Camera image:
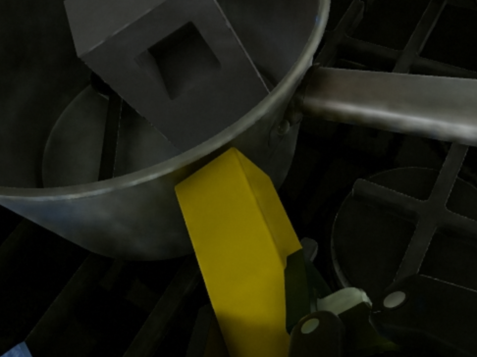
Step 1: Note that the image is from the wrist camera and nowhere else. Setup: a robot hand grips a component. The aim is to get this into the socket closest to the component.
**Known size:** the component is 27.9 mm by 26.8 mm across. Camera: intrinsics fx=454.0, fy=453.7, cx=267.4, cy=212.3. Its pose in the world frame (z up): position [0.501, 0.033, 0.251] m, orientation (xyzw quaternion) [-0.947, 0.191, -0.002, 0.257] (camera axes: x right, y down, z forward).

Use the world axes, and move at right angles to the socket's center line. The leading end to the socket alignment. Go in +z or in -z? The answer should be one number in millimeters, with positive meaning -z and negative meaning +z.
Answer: -1.9

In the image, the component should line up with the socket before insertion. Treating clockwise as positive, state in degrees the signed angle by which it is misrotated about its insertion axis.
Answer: -6°
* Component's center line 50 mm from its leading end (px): (270, 300)
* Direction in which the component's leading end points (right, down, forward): [-0.35, -0.80, 0.49]

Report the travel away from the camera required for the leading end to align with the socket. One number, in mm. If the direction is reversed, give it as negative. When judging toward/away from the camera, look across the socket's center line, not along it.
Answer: -1.8

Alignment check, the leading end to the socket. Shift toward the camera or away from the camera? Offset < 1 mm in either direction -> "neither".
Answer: Toward

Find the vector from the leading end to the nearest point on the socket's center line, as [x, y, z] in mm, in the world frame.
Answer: [2.3, 0.0, 1.9]
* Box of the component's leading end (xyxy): [172, 144, 269, 211]
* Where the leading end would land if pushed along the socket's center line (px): (176, 68)
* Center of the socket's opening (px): (180, 63)
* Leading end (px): (223, 180)

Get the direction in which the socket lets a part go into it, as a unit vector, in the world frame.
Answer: [0.00, 1.00, 0.00]

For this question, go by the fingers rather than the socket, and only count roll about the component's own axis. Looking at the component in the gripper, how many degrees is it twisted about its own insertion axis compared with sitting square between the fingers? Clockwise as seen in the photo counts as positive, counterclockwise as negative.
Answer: -3°

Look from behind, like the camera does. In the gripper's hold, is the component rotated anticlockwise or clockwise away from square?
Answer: It's rotated anticlockwise by 3 degrees.

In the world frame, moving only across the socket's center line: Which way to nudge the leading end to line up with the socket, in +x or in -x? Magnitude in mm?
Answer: +x, 2.3 mm

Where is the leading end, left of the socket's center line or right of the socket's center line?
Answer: Left

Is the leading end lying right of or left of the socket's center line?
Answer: Left
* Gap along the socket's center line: 65.5 mm
